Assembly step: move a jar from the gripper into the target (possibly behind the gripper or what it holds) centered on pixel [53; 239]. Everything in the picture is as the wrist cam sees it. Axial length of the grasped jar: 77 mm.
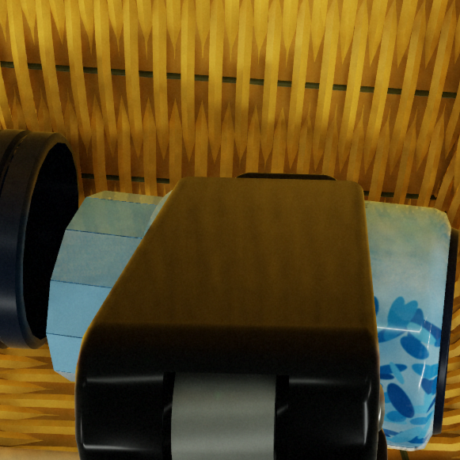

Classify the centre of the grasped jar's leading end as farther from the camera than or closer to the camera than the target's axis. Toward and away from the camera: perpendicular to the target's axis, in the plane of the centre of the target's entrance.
farther

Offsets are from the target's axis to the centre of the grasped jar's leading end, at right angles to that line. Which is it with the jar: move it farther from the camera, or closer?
Move it closer to the camera, 2 mm.

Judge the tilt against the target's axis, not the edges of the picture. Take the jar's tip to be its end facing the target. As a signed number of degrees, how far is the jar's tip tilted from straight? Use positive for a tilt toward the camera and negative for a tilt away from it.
-9°

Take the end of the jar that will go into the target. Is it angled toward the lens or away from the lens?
Away from the lens

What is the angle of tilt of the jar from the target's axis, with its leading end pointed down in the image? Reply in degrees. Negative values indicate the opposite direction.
-4
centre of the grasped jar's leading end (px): (88, 283)
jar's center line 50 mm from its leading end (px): (319, 312)
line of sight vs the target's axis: 75°
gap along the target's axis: 8 mm
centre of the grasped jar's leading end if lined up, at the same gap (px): (90, 240)
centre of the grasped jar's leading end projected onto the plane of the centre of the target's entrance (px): (51, 281)
